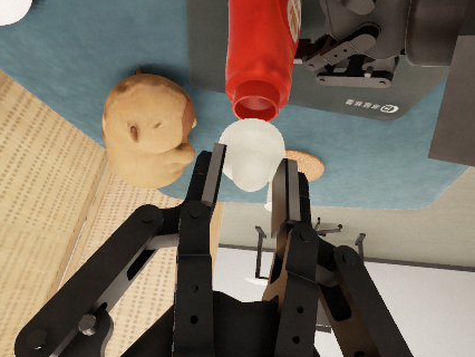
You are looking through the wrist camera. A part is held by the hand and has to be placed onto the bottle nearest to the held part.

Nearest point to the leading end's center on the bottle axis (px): [251, 147]
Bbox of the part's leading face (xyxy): [218, 117, 284, 172]
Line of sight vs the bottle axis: 54°
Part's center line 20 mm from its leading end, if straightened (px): [247, 178]
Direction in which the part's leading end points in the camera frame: [0.09, -0.57, 0.81]

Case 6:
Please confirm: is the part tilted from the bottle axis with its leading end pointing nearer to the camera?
No

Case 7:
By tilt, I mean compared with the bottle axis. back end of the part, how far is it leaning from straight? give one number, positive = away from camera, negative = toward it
-28°
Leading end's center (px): [251, 147]
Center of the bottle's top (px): [255, 110]

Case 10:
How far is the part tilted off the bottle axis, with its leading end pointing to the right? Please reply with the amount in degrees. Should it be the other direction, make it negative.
-3

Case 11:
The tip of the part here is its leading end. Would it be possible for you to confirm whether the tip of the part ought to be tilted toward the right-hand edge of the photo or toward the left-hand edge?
It ought to be tilted toward the right-hand edge.

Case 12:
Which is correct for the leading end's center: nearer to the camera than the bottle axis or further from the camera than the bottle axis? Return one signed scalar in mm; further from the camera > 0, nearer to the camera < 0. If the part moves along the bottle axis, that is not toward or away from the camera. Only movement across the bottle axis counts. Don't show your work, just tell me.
0
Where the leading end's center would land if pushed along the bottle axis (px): [255, 110]
